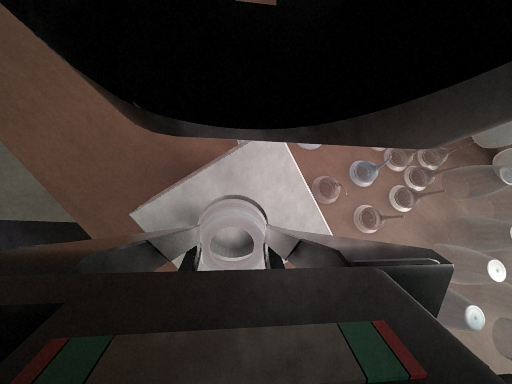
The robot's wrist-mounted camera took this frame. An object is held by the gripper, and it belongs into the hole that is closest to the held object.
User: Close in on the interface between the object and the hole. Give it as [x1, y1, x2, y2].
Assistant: [160, 150, 290, 280]
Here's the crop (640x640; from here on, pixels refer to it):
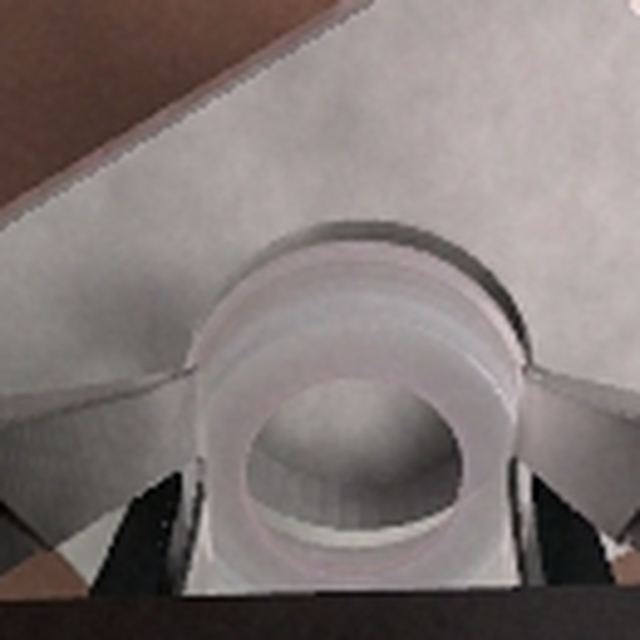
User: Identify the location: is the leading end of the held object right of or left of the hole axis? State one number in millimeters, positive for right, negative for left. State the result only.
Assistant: -0.3
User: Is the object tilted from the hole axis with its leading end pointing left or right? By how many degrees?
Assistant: 0.6 deg left
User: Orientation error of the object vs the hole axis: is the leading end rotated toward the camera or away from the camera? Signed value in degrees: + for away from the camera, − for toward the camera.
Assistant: 3.9
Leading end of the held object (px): x=359, y=406
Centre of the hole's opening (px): x=363, y=383
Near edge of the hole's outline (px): x=375, y=220
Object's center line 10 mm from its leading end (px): x=357, y=443
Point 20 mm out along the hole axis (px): x=357, y=467
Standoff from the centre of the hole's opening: 6.0 mm
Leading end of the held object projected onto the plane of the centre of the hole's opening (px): x=360, y=384
